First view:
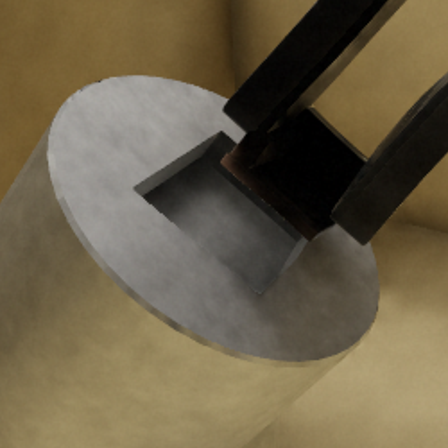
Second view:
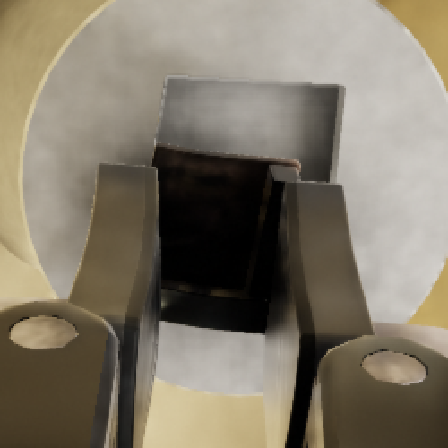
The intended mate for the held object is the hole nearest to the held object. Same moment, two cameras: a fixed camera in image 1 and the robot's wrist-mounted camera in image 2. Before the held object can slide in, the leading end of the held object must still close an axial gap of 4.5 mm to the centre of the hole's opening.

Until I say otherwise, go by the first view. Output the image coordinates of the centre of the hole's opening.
(240, 207)
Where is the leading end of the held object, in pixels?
(288, 192)
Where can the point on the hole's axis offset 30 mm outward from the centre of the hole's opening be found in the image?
(363, 65)
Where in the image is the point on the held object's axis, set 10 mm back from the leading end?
(329, 145)
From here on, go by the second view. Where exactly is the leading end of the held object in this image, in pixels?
(210, 230)
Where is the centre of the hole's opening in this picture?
(243, 184)
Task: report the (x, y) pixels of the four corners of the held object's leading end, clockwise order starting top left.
(151, 136), (299, 159), (266, 317), (126, 297)
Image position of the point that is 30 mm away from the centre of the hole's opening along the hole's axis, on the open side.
(254, 232)
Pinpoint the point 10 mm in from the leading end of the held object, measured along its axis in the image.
(212, 265)
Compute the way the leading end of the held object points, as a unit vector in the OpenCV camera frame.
[-0.05, -0.40, 0.92]
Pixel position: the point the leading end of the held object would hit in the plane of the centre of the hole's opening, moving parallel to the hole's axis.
(210, 223)
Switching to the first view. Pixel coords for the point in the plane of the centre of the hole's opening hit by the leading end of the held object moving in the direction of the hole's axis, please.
(272, 210)
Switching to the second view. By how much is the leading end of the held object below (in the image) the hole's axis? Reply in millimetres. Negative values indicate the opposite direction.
5
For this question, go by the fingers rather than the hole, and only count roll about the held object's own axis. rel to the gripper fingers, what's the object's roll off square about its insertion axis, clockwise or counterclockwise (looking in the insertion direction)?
clockwise
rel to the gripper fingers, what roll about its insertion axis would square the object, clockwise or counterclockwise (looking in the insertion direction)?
counterclockwise
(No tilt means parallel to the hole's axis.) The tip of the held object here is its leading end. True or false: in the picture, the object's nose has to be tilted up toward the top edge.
False
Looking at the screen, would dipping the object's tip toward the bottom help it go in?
Yes
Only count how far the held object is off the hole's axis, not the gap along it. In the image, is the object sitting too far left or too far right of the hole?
Left
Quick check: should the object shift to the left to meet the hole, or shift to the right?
It should shift to the right.
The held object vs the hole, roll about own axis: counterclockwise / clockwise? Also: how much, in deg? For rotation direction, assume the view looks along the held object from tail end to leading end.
4.7° clockwise
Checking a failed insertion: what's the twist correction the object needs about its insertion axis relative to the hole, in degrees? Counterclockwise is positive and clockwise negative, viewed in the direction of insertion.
4.7°
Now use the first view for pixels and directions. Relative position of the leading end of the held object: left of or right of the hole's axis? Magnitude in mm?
4 mm right
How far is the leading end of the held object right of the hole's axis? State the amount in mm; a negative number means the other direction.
4
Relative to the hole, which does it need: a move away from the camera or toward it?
toward
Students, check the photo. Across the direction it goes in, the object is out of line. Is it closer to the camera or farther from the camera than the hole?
Farther
